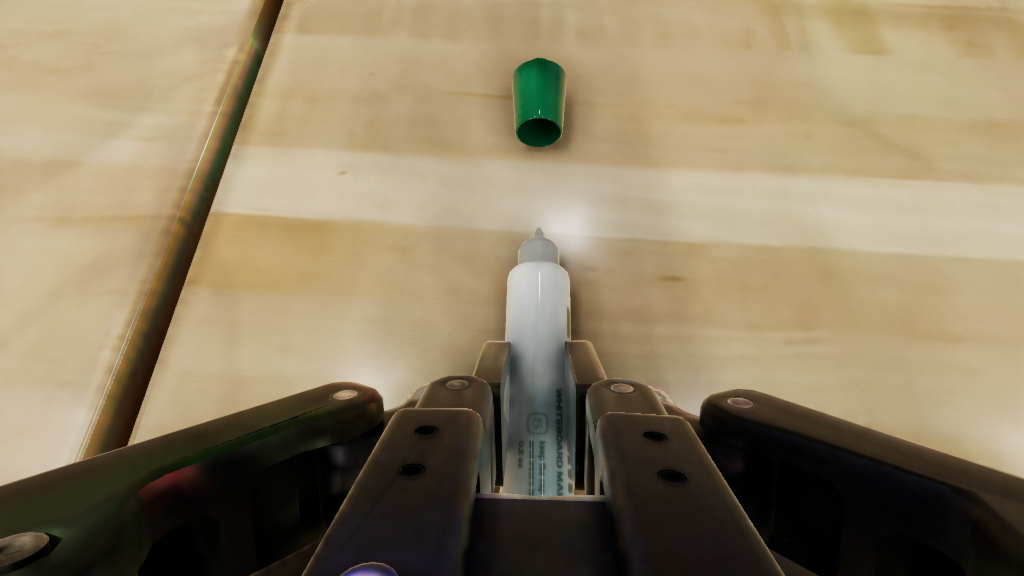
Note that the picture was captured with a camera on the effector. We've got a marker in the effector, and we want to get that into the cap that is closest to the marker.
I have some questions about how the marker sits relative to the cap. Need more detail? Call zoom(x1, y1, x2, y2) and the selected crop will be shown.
zoom(410, 90, 760, 440)
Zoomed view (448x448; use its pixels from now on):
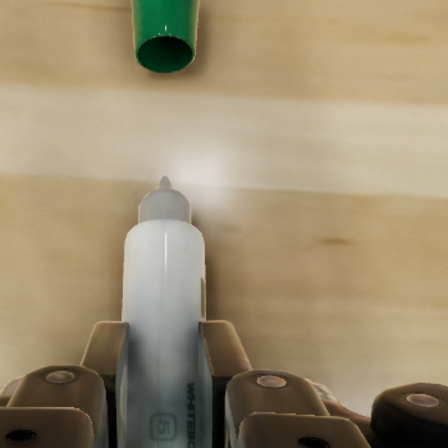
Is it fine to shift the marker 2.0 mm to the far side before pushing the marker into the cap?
No. That move goes the wrong way. Swing the marker's rear end 3° to the far side, pivoting on its leading end. Shift the marker 2.0 mm to the near side. Then guide it straight in.
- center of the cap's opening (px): (164, 54)
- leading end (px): (165, 177)
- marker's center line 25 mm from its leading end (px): (164, 276)
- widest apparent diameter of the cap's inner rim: 55 px
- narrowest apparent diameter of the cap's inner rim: 36 px
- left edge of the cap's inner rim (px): (137, 54)
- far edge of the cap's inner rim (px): (164, 72)
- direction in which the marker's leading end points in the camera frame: [0.03, -0.91, 0.42]
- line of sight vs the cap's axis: 51°
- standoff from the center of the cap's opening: 33.3 mm
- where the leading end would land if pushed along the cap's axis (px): (165, 60)
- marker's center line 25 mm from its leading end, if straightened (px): (164, 278)
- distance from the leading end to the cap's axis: 2.0 mm
